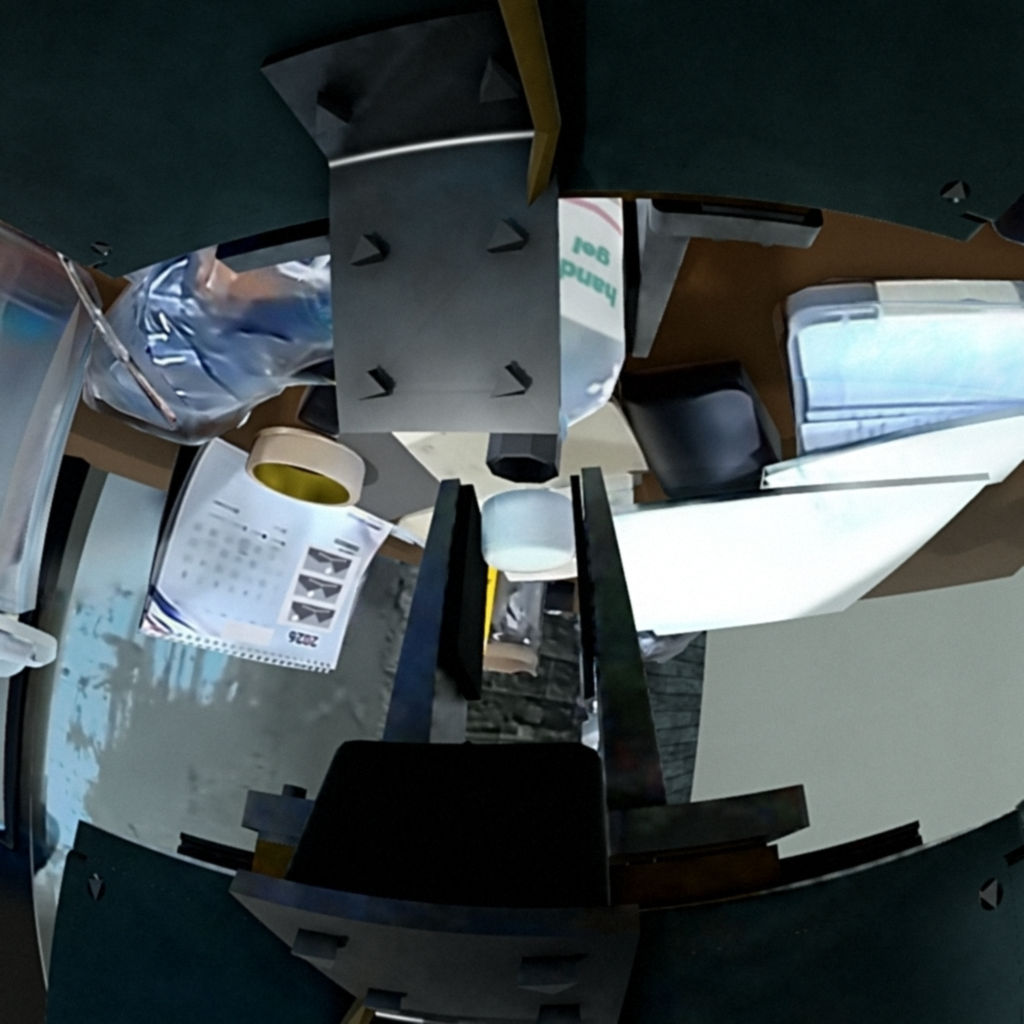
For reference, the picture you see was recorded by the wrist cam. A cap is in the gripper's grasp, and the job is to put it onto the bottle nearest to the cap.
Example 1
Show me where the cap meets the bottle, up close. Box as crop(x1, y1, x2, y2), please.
crop(410, 400, 610, 600)
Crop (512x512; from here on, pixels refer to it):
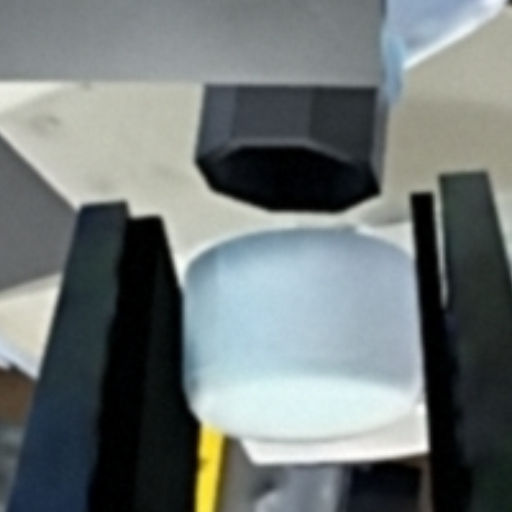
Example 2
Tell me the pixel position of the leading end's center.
(300, 279)
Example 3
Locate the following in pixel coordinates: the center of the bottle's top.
(288, 179)
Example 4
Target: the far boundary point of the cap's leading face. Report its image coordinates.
(296, 324)
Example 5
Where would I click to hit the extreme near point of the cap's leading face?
(306, 227)
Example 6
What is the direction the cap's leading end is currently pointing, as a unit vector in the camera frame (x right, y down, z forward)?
[-0.01, -0.92, 0.40]
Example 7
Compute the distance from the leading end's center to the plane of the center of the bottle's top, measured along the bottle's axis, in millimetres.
6.9
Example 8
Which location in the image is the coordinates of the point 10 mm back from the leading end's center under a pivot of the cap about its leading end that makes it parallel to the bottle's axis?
(289, 383)
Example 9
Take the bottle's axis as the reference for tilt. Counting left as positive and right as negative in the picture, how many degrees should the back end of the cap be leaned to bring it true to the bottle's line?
7°
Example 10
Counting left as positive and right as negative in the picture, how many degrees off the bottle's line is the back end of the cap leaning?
-7°
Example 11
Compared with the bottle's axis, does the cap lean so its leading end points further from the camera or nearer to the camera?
further
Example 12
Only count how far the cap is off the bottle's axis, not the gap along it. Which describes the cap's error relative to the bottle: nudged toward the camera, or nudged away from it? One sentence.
It's nudged away from the camera.
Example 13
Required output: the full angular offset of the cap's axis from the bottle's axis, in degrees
8
